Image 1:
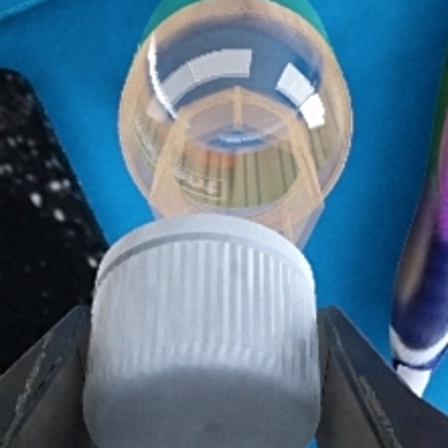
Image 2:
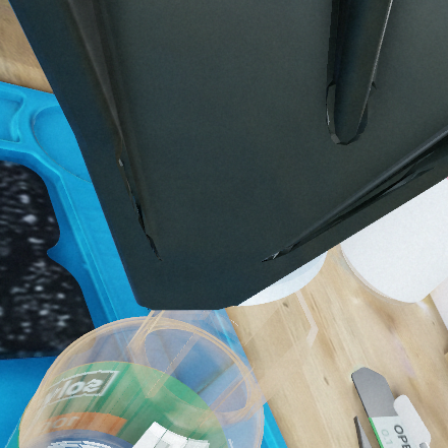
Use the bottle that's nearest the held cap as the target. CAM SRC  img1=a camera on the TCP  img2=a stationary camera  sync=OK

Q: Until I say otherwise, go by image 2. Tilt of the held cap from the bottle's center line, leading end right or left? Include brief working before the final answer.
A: Leading end at [225, 227]
10 mm back along its center line: [227, 174]
If it were straight, that would be at [257, 182]
The difference has a component of 28.0 px left
At about 7.6 px/mm, that's 28.0 / 7.6 = 3.7 mm
Its rear end leans asin(3.7 / 10) = 22° that way, so its leading end points right
So: right

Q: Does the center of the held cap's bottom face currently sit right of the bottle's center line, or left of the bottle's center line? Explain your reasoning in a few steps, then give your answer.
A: Leading end at [225, 227], bottle at [251, 305]
Gap along the axis ≈ 9.8 mm
Pushed straight on, it lands at [198, 266]
Its miss has a component of 65.5 px left
Scale that way ≈ 6.34 px/mm
Offset = 65.5 / 6.34 = 10.3 mm
So: left

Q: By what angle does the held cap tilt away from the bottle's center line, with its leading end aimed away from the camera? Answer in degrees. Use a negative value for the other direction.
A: 11

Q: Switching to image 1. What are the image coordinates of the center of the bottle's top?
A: [236, 205]

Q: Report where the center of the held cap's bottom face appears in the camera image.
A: [204, 289]

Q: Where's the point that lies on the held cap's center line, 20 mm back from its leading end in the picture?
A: [201, 406]

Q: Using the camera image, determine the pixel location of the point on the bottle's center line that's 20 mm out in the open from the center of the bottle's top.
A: [236, 260]

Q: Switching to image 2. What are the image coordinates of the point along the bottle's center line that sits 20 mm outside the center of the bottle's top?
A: [314, 229]

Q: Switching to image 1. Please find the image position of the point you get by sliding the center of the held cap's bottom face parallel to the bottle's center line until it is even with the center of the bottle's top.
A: [206, 260]

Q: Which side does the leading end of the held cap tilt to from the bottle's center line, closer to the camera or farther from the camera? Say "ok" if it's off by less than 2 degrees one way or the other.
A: closer

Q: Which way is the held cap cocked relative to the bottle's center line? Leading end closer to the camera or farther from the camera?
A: closer

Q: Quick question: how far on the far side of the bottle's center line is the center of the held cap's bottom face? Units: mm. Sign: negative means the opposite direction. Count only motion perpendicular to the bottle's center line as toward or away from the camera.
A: 9.4

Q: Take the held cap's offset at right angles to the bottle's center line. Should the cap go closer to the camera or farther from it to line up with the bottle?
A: Closer

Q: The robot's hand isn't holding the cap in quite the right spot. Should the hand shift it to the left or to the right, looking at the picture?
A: It should shift it to the right.

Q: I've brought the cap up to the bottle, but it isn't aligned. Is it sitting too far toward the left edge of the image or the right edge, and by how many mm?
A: The left edge, 4.4 mm
